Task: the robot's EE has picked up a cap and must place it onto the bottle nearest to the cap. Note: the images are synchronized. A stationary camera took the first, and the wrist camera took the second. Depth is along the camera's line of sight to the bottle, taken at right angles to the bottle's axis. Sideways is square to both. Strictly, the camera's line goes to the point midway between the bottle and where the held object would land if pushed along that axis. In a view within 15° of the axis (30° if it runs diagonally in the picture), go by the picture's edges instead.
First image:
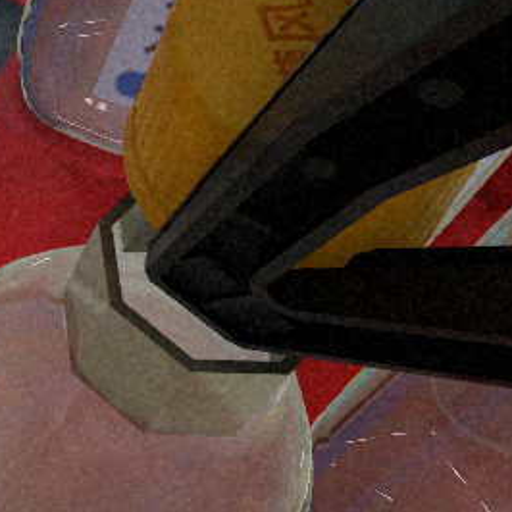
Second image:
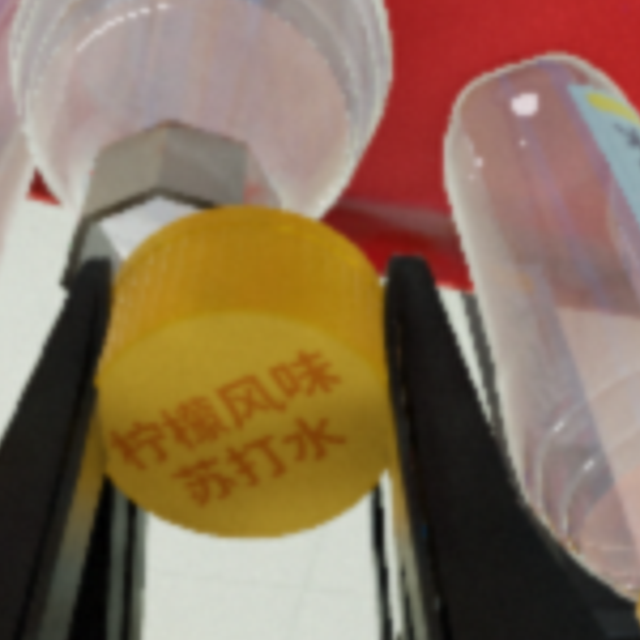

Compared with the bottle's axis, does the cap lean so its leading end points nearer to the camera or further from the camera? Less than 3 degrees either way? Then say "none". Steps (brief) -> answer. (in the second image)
Leading end at (248, 328)
10 mm back along its center line: (245, 383)
If it were straight, that would be at (246, 388)
The difference has a component of 5.1 px nearer to the camera
At about 7.16 px/mm, that's 5.1 / 7.16 = 0.7 mm
Its rear end leans asin(0.7 / 10) = 4° that way, so its leading end points further from the camera
So: further

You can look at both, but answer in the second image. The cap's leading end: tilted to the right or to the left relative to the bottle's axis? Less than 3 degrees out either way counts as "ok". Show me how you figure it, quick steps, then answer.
Leading end at (248, 328)
10 mm back along its center line: (245, 383)
If it were straight, that would be at (246, 388)
The difference has a component of 2.0 px to the left
At about 9.85 px/mm, that's 2.0 / 9.85 = 0.2 mm
Its rear end leans asin(0.2 / 10) = 1° that way, so its leading end points to the right
So: ok

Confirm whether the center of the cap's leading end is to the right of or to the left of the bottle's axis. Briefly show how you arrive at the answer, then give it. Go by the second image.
Leading end at (248, 328), bottle at (170, 281)
Gap along the axis ≈ 7.4 mm
Pushed straight on, it lands at (249, 289)
Its miss has a component of 79.7 px to the right
Scale that way ≈ 8.74 px/mm
Offset = 79.7 / 8.74 = 9.1 mm
So: right
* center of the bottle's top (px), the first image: (219, 266)
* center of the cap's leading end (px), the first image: (278, 165)
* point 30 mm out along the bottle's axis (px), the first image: (338, 91)
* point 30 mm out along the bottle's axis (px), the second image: (146, 466)
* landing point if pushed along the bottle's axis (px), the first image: (252, 204)
